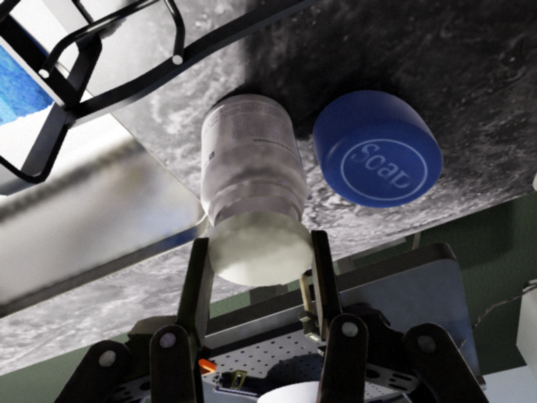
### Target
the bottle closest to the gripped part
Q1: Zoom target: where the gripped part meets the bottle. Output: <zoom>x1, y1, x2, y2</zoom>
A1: <zoom>170, 130, 350, 310</zoom>
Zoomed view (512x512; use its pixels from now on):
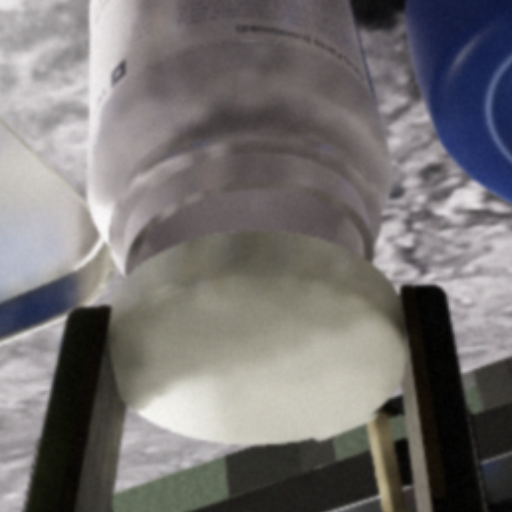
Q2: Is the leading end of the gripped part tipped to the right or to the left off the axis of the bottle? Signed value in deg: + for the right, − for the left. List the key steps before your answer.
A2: Leading end at (256, 326)
10 mm back along its center line: (257, 384)
If it were straight, that would be at (262, 384)
The difference has a component of 5.9 px to the left
At about 7.12 px/mm, that's 5.9 / 7.12 = 0.8 mm
Its rear end leans asin(0.8 / 10) = 5° that way, so its leading end points to the right
=> 5
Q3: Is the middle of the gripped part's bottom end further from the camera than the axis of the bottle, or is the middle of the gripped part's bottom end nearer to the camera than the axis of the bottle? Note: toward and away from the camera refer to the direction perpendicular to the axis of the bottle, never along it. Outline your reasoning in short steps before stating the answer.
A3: Leading end at (256, 326), bottle at (251, 267)
Gap along the axis ≈ 7.4 mm
Pushed straight on, it lands at (252, 286)
Its miss has a component of 18.6 px further from the camera
Scale that way ≈ 4.11 px/mm
Offset = 18.6 / 4.11 = 4.5 mm
=> Further
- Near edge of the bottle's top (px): (241, 181)
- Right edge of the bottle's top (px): (375, 253)
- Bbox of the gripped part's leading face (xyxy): [108, 229, 403, 404]
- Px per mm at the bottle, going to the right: 6.7
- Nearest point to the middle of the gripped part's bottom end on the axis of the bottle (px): (255, 307)
